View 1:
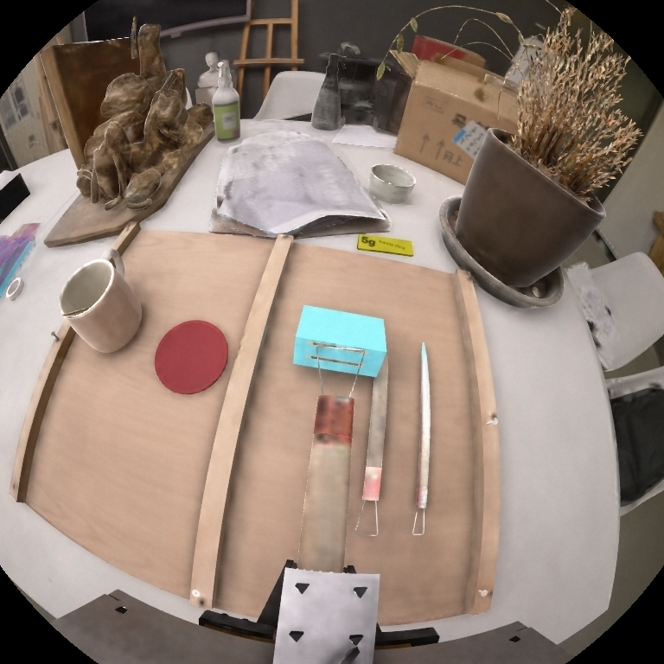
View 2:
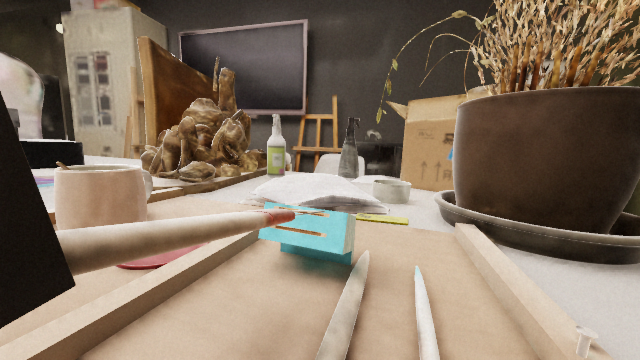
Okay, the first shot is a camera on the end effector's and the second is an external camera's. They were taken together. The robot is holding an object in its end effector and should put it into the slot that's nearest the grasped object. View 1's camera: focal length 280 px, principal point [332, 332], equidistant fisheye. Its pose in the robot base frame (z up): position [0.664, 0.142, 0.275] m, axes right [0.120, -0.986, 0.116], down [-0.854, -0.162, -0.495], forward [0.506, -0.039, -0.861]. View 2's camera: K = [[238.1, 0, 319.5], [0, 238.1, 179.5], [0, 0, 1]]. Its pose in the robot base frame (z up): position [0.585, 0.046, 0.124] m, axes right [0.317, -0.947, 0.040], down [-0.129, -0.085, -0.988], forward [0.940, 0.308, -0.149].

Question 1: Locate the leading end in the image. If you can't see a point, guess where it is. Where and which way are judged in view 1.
[340, 347]
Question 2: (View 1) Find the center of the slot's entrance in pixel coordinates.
[338, 347]
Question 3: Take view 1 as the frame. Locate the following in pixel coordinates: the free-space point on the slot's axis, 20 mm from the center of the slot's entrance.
[336, 364]
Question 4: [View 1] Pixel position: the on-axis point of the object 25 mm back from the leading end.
[338, 372]
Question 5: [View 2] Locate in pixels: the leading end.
[302, 210]
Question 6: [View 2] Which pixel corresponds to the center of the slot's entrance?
[300, 211]
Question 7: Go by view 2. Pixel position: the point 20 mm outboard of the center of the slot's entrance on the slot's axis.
[291, 209]
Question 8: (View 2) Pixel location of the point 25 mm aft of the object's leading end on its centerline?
[291, 213]
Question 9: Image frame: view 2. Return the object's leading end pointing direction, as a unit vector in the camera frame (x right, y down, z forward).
[0.29, 0.06, 0.95]
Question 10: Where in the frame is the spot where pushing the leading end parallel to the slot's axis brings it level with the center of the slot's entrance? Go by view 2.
[303, 210]
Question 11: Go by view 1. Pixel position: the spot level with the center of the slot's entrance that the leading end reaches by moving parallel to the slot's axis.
[340, 347]
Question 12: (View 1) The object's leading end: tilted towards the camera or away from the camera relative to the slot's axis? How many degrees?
9 degrees towards
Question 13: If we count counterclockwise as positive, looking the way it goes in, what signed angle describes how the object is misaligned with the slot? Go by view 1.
7°
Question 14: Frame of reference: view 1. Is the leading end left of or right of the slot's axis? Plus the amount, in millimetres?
2.3 mm right
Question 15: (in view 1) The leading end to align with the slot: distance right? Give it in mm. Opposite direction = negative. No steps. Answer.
-2.3
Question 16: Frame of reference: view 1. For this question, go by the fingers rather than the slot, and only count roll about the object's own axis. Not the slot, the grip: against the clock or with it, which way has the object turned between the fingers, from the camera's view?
against
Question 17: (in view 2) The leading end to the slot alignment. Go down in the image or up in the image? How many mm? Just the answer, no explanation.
0.9 mm down
